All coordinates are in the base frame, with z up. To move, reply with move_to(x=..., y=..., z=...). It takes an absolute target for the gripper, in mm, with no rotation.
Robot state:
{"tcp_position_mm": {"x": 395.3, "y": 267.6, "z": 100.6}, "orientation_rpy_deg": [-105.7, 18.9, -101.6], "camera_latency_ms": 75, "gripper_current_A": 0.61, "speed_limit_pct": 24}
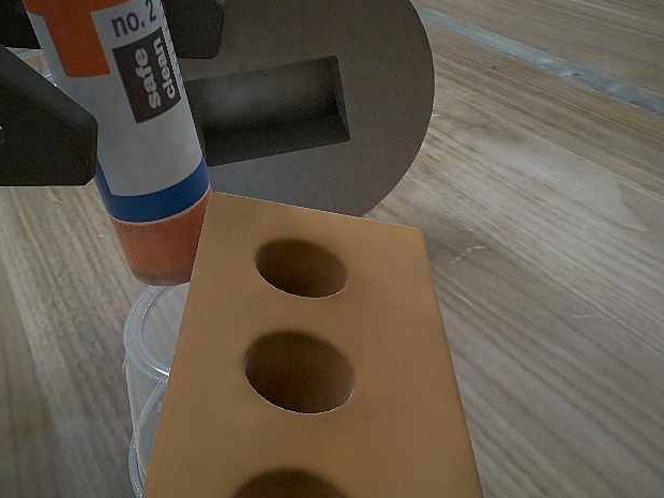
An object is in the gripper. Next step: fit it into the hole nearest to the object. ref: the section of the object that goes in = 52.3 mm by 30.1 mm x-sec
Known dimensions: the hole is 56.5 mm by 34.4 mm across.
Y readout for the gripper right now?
267.6
